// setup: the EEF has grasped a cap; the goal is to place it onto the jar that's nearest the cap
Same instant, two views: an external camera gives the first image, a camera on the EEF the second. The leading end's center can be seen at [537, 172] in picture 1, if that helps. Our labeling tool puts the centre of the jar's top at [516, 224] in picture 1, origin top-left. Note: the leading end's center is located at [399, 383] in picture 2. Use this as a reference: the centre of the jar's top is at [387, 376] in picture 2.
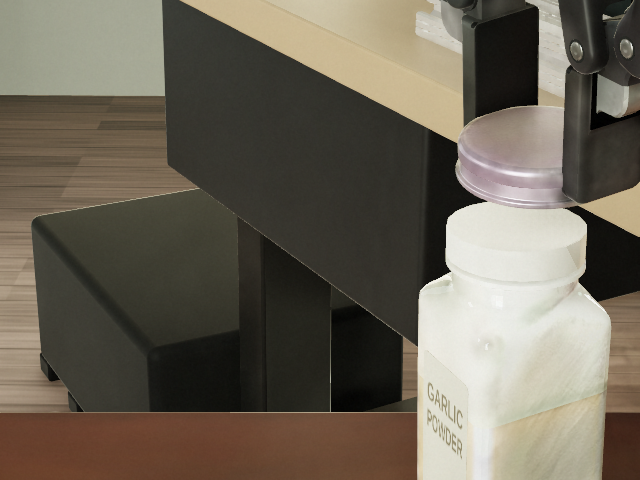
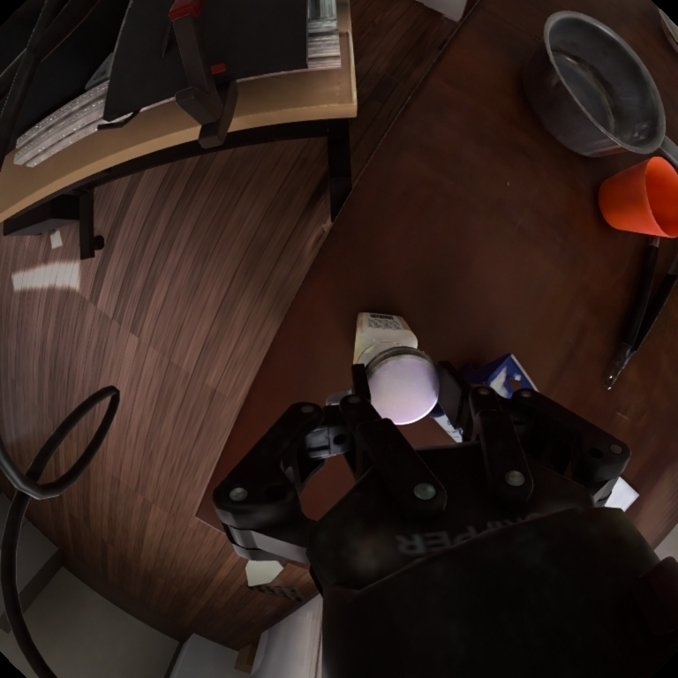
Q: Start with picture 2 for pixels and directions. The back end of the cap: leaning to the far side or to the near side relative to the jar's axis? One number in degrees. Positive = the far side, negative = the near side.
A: 6
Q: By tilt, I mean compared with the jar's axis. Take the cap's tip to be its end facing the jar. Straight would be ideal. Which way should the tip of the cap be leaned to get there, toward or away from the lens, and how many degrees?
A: Away from the lens, 6°
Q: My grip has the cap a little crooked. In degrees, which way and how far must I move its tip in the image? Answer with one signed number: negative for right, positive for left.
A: -2°
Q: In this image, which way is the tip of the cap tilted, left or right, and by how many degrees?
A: Left, 2 degrees
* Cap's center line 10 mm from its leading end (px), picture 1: [538, 139]
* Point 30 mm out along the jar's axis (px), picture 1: [520, 121]
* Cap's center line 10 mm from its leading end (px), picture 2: [402, 391]
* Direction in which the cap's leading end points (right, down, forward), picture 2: [-0.01, -0.33, 0.94]
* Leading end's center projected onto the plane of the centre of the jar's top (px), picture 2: [396, 372]
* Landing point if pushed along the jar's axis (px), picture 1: [535, 229]
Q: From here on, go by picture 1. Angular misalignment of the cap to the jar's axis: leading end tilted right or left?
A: Right
